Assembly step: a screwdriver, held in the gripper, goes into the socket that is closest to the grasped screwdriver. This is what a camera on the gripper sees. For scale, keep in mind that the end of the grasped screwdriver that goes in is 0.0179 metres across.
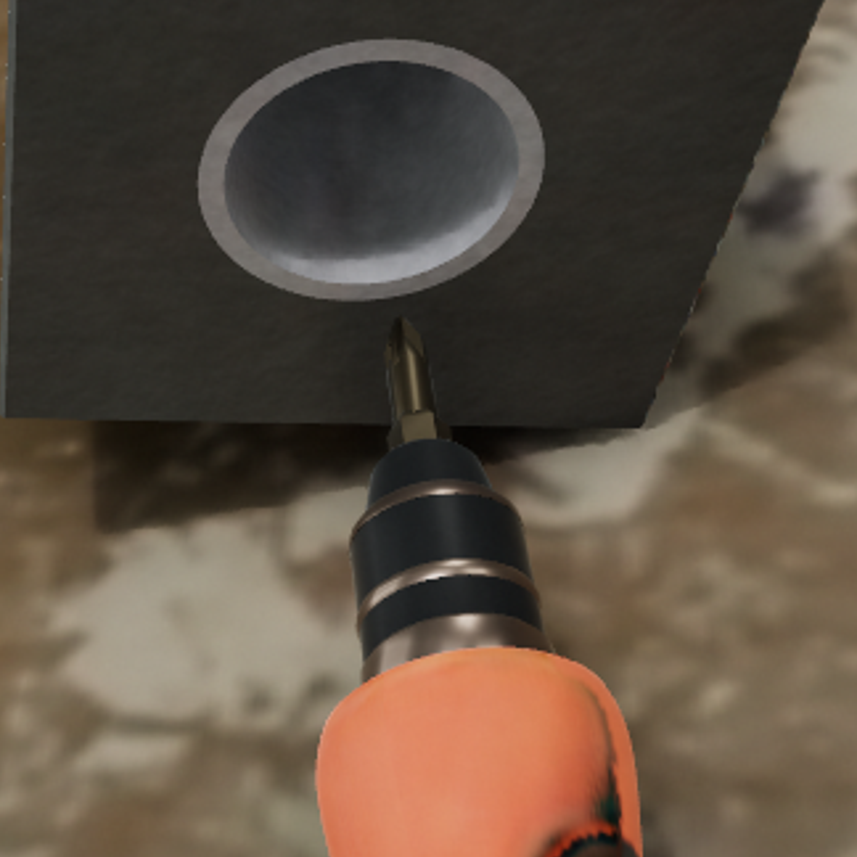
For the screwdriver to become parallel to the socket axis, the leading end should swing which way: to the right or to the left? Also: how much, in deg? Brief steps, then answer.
Leading end at [399, 319]
30 mm back along its center line: [463, 701]
If it were straight, that would be at [467, 694]
The difference has a component of 6.0 px to the left
At about 17.22 px/mm, that's 6.0 / 17.22 = 0.3 mm
Its rear end leans asin(0.3 / 30) = 1° that way, so its leading end points to the right
Final answer: 1° left
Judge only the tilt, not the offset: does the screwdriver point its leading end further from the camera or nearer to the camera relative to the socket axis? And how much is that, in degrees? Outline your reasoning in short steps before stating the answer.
Leading end at [399, 319]
30 mm back along its center line: [463, 701]
If it were straight, that would be at [467, 694]
The difference has a component of 6.3 px further from the camera
At about 8.89 px/mm, that's 6.3 / 8.89 = 0.7 mm
Its rear end leans asin(0.7 / 30) = 1° that way, so its leading end points nearer to the camera
Final answer: 1° nearer
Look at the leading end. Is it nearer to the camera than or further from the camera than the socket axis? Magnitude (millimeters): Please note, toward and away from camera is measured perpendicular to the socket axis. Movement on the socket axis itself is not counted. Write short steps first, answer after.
Leading end at [399, 319], socket at [372, 179]
Gap along the axis ≈ 2.1 mm
Pushed straight in, it lands at [395, 298]
Its miss has a component of 121.1 px further from the camera
Scale that way ≈ 10.52 px/mm
Offset = 121.1 / 10.52 = 11.5 mm
Final answer: 11.5 mm further
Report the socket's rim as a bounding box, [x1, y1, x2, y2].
[224, 61, 519, 283]
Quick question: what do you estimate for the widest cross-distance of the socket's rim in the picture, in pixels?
298
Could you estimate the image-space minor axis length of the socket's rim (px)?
219
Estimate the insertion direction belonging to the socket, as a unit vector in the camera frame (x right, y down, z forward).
[-0.12, -0.74, 0.67]
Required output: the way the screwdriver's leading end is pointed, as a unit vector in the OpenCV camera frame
[-0.11, -0.75, 0.65]
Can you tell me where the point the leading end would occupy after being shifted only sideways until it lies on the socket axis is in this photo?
[376, 200]
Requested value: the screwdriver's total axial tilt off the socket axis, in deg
2
